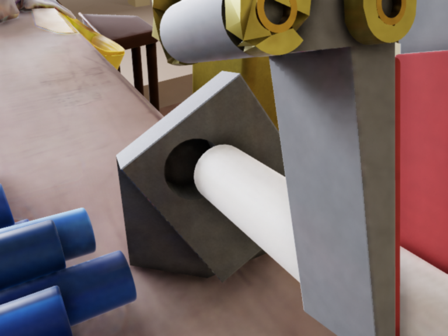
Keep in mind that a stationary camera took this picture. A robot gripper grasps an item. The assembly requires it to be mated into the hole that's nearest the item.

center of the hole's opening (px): (195,169)
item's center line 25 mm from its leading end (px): (251,195)
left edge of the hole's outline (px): (164,172)
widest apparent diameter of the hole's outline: 64 px
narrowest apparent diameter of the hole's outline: 59 px
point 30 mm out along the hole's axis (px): (216,192)
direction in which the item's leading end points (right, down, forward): [-0.47, -0.34, 0.81]
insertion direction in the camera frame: [-0.31, -0.25, 0.92]
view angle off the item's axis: 35 degrees
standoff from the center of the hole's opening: 5.5 mm
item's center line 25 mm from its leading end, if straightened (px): (240,189)
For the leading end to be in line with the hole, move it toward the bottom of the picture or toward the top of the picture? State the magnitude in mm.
0.2 mm down
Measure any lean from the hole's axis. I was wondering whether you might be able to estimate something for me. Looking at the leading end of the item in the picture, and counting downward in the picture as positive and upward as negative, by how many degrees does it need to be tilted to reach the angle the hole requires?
+6°
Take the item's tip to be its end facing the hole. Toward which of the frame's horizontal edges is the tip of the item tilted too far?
Toward the top edge
